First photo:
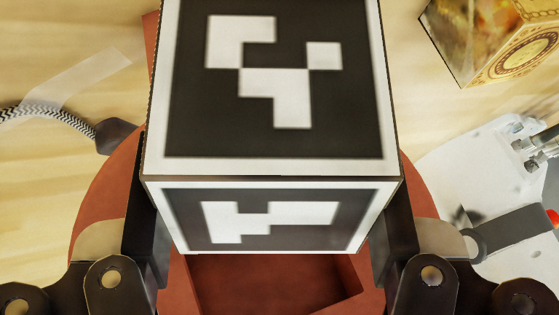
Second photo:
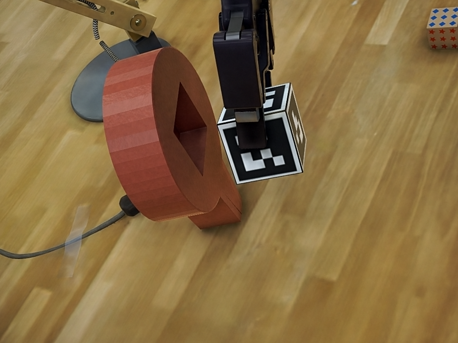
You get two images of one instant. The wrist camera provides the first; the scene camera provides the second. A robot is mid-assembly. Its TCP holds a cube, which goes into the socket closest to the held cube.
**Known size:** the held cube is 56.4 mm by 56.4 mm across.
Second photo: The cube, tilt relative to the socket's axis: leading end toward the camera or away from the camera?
toward

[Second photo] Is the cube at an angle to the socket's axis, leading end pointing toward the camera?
yes

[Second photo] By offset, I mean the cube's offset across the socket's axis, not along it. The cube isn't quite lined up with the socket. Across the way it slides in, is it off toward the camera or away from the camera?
away

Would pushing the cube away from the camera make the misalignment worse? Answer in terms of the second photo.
Yes

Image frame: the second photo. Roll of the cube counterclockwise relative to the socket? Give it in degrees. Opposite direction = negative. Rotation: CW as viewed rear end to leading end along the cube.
-20.9

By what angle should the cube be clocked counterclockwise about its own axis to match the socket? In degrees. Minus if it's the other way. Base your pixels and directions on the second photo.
20.9

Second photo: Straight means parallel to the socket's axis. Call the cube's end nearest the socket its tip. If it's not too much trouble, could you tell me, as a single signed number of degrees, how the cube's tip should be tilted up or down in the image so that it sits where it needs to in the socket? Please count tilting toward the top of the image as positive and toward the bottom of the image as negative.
-1.9°

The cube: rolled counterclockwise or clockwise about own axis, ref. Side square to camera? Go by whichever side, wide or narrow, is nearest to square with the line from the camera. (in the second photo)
counterclockwise
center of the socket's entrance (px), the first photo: (262, 245)
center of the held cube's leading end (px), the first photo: (268, 172)
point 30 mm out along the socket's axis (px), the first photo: (264, 222)
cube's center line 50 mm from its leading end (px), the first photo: (271, 86)
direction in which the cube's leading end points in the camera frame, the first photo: [-0.04, 0.45, 0.89]
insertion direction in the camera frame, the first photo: [-0.06, 0.41, 0.91]
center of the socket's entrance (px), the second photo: (191, 129)
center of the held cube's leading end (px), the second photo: (231, 139)
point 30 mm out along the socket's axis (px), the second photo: (224, 121)
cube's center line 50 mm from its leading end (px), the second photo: (289, 128)
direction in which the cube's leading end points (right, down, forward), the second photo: [-0.95, 0.18, 0.27]
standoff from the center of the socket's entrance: 30.4 mm
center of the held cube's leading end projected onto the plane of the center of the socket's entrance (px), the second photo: (198, 147)
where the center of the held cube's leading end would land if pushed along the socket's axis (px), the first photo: (265, 202)
